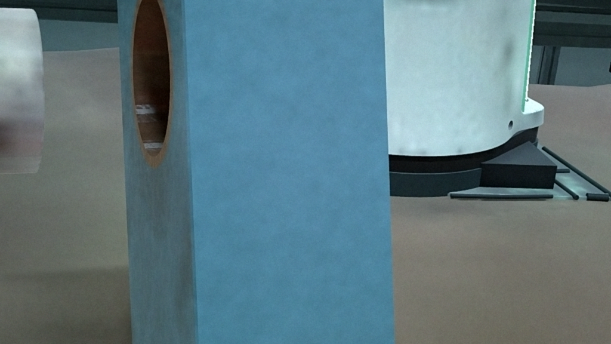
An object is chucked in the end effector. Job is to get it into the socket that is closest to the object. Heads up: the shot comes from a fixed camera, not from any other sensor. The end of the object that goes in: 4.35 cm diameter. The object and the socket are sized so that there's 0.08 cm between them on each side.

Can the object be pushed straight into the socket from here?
Not yet. Move the object 3.9 mm toward the top of the picture and 1.6 mm to the near side. Then slide it straight in.

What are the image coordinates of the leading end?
(34, 91)

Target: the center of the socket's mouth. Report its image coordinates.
(150, 75)

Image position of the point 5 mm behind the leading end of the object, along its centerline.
(15, 91)

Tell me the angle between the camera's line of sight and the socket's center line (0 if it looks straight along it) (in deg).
77

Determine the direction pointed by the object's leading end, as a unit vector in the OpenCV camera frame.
[0.93, -0.03, 0.37]

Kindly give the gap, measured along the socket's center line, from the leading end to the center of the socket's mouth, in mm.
31.0

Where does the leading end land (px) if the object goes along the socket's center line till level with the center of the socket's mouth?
(149, 89)
